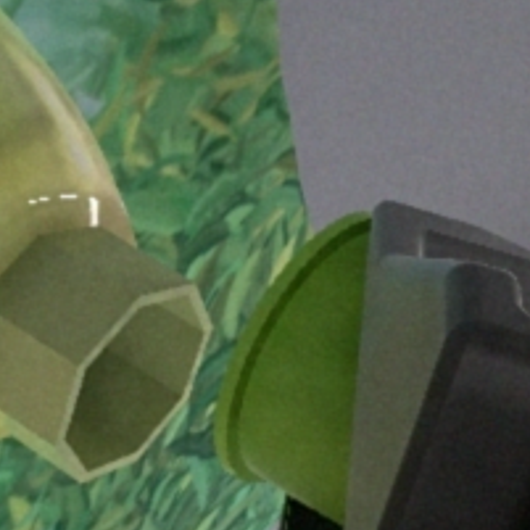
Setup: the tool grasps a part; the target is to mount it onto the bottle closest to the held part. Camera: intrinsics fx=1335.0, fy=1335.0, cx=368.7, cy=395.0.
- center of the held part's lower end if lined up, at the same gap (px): (253, 459)
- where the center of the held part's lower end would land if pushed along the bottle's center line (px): (189, 274)
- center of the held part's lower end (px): (309, 346)
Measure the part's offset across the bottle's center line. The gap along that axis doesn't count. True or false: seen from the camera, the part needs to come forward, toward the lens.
False
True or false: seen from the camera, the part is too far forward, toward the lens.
True
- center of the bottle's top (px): (137, 384)
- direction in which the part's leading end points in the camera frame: [-0.81, -0.47, 0.34]
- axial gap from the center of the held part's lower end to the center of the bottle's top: 17.3 mm
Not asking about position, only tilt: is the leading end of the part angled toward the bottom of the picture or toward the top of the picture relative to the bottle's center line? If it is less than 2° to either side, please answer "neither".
neither
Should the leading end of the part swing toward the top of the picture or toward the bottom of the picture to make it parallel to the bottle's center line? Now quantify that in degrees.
up, 1°
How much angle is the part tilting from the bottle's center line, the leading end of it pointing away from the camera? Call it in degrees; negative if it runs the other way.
1
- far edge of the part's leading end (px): (352, 380)
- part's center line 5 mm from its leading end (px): (346, 367)
